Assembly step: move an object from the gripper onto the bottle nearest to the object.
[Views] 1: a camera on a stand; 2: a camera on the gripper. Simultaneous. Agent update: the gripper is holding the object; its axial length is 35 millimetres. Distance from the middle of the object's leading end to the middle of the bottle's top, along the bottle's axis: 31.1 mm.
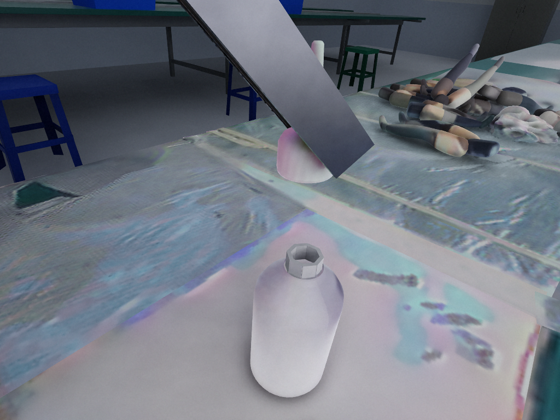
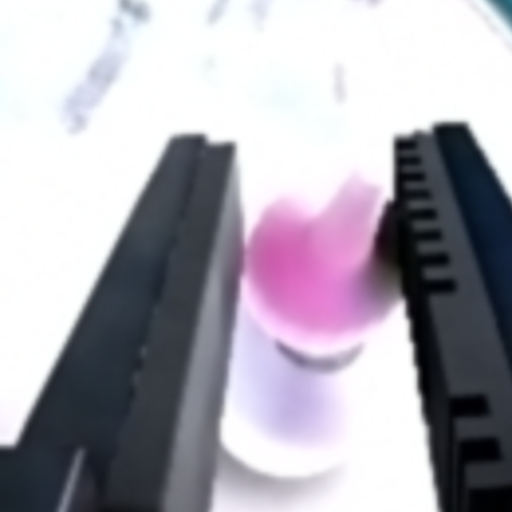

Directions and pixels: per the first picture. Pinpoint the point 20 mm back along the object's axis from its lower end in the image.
(311, 104)
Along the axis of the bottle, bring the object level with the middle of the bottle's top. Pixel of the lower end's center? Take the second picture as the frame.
(318, 341)
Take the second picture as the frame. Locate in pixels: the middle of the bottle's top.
(320, 316)
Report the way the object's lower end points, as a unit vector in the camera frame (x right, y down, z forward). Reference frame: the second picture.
[-0.14, 0.23, 0.96]
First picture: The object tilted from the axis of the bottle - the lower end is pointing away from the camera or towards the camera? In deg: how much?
6 deg away
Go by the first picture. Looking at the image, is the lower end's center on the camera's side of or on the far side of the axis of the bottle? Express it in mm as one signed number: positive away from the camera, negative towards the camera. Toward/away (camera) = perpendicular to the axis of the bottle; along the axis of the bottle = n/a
-1.0
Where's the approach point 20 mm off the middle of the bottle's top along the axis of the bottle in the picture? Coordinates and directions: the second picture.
(321, 274)
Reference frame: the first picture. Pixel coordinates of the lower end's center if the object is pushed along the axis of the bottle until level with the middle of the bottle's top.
(295, 254)
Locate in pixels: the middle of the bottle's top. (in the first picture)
(305, 254)
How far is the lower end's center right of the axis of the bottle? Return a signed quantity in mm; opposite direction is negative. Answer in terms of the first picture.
-3.3
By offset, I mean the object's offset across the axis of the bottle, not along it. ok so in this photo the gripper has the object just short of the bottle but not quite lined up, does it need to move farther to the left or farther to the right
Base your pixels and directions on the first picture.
farther to the right
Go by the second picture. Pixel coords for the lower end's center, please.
(319, 276)
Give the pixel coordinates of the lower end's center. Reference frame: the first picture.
(305, 171)
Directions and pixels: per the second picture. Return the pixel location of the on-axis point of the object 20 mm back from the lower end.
(343, 224)
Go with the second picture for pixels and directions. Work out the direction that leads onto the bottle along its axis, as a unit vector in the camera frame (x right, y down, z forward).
[-0.04, 0.28, 0.96]
